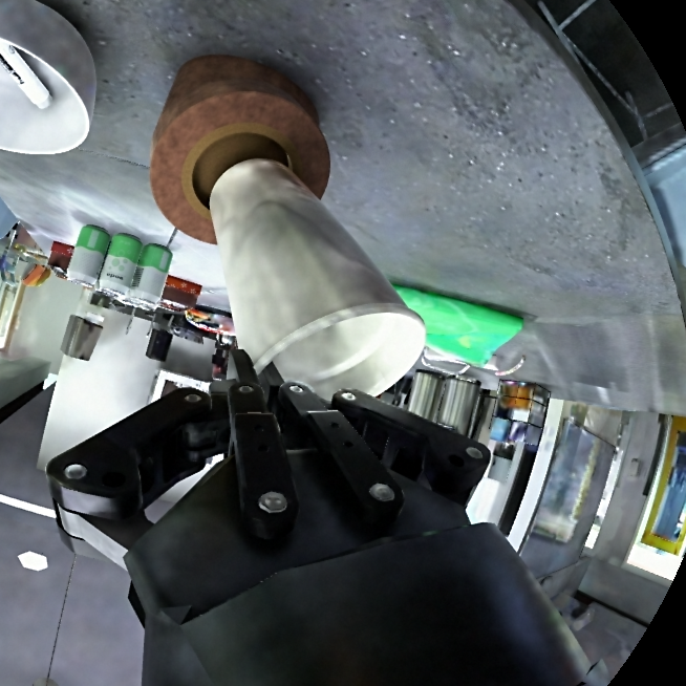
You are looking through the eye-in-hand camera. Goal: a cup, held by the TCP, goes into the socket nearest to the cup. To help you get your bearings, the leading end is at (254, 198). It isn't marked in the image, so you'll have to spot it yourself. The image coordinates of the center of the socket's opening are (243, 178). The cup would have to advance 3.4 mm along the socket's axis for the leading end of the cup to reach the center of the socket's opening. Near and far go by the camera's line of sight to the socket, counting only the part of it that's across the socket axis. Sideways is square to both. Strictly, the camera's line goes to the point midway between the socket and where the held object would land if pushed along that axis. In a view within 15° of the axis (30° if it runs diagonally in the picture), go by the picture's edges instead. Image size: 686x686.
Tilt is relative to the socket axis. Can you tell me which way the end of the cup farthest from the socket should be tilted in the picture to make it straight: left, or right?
Left
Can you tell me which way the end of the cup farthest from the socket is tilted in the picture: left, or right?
Right
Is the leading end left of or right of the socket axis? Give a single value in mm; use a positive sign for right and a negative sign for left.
3
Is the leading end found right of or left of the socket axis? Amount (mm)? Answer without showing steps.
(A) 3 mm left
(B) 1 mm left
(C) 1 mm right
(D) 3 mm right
D
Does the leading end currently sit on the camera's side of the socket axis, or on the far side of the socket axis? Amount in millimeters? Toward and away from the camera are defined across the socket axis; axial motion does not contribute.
Far side, 17 mm
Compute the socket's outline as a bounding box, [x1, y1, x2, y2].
[192, 132, 292, 218]
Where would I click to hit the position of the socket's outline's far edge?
(256, 215)
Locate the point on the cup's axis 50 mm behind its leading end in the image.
(277, 241)
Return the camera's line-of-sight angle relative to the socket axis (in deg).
32 deg
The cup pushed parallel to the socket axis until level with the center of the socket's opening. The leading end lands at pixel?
(253, 195)
